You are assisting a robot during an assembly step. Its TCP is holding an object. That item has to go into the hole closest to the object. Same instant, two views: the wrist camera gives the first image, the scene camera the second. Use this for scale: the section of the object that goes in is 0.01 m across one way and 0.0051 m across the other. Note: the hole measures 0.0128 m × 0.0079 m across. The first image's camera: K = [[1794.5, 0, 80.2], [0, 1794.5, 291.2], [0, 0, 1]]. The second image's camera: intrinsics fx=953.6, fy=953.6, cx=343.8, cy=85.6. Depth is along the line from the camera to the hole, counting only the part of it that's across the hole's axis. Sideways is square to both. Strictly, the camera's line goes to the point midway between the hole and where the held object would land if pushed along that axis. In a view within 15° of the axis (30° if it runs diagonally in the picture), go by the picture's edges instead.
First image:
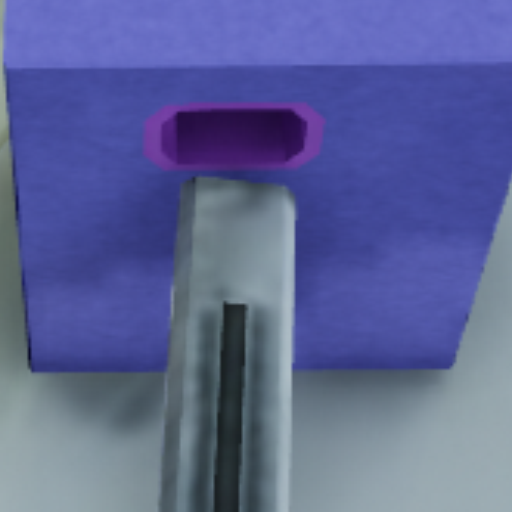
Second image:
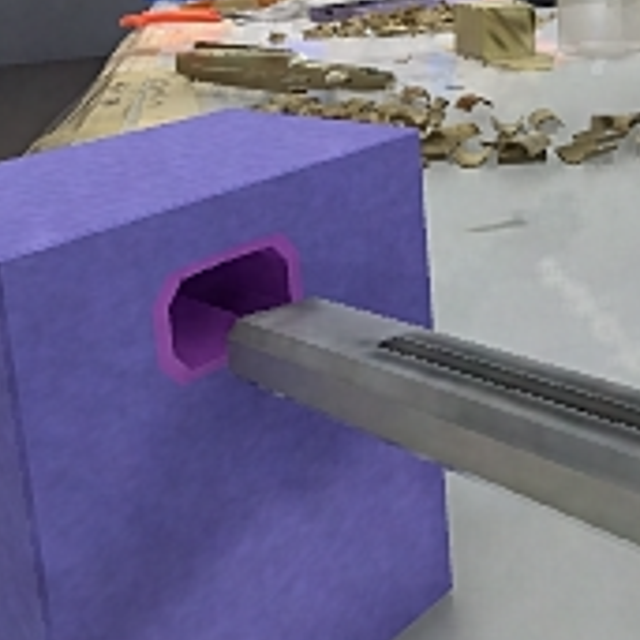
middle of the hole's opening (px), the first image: [233, 137]
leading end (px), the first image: [236, 198]
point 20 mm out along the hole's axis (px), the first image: [244, 330]
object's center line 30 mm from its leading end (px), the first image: [222, 498]
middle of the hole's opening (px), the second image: [233, 304]
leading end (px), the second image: [279, 337]
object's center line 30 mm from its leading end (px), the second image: [587, 446]
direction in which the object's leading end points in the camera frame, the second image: [-0.64, -0.01, 0.77]
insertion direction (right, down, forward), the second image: [-0.71, -0.05, 0.70]
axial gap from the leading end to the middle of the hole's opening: 5.5 mm
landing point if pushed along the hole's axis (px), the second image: [236, 322]
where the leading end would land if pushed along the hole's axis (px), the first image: [233, 148]
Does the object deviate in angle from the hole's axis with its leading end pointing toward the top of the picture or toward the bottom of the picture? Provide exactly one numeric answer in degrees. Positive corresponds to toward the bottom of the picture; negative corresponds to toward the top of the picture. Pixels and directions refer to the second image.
0
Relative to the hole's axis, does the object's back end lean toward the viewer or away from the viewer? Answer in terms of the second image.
toward
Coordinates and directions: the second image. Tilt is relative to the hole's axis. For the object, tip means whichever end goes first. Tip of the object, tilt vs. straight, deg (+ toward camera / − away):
-6°
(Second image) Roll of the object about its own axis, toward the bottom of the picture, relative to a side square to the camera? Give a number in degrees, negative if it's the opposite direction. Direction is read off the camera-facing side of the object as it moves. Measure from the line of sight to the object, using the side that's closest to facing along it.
29
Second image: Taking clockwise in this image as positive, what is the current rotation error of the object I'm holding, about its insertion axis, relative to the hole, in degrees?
+5°
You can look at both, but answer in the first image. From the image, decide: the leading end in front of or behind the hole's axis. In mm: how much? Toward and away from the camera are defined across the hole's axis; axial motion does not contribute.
behind, 1.6 mm
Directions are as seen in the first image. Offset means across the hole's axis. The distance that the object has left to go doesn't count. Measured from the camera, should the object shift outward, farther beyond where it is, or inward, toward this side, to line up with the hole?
Inward
